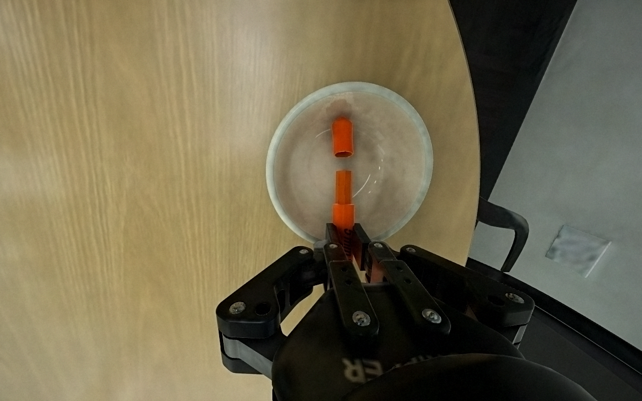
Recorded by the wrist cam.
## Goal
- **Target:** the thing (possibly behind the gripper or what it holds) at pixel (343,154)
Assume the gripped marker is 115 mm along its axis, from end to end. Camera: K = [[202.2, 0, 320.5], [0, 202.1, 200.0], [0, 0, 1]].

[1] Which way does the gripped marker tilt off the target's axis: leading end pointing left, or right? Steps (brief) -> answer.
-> Leading end at (344, 171)
50 mm back along its center line: (343, 231)
If it were straight, that would be at (347, 233)
The difference has a component of 4.2 px left
At about 1.24 px/mm, that's 4.2 / 1.24 = 3.4 mm
Its rear end leans asin(3.4 / 50) = 4° that way, so its leading end points right
So: Right
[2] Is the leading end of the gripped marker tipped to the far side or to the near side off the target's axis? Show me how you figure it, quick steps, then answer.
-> If it were straight, the gripped marker would be seen about 75° from end-on
It's seen about 84° from end-on
Its rear end leans 84 - 75 = 9° to the far side, so its leading end points to the near side
So: Near side
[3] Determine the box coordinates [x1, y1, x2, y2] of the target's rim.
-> [335, 151, 352, 157]
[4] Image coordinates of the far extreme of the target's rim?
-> (343, 157)
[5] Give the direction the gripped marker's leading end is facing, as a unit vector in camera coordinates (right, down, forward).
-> [0.01, -1.00, -0.05]
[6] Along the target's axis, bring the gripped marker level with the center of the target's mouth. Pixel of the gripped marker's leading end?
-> (343, 150)
